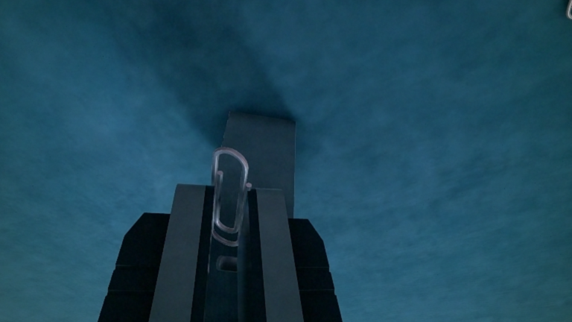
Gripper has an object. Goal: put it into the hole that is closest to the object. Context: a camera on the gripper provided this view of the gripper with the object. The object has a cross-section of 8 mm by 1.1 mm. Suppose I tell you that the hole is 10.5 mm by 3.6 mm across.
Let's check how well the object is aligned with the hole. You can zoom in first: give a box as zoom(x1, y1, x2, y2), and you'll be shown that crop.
zoom(130, 110, 320, 300)
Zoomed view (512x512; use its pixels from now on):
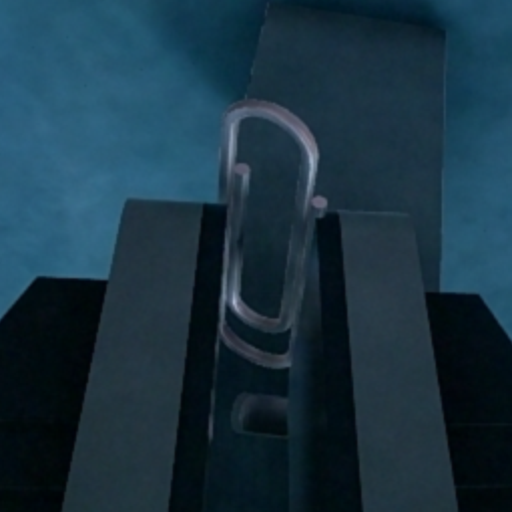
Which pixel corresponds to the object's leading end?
(253, 358)
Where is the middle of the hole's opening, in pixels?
(298, 418)
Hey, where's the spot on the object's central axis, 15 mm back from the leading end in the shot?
(265, 243)
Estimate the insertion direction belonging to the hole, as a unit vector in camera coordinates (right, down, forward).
[-0.17, 0.70, 0.69]
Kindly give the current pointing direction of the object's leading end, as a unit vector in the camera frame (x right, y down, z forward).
[-0.17, 0.71, 0.68]
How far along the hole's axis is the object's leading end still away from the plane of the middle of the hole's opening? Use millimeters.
10 mm
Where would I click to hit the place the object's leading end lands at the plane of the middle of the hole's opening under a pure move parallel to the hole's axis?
(248, 416)
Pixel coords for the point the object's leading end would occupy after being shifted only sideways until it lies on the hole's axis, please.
(308, 361)
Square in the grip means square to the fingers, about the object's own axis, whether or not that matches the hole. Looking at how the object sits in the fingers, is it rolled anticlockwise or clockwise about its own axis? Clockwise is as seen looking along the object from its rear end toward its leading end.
Clockwise
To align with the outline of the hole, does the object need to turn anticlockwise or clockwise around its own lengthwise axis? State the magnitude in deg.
20° anticlockwise
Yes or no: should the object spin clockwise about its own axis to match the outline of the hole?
No
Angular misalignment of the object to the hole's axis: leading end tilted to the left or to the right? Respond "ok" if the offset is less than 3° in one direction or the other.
ok
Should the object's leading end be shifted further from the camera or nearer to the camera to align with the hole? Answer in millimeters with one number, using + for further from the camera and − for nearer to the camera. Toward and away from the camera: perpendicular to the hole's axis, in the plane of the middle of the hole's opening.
0
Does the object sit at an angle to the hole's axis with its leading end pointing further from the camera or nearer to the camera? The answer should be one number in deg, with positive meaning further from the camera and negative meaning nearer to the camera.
-1
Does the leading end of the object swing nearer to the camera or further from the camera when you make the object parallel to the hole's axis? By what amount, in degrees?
1° further
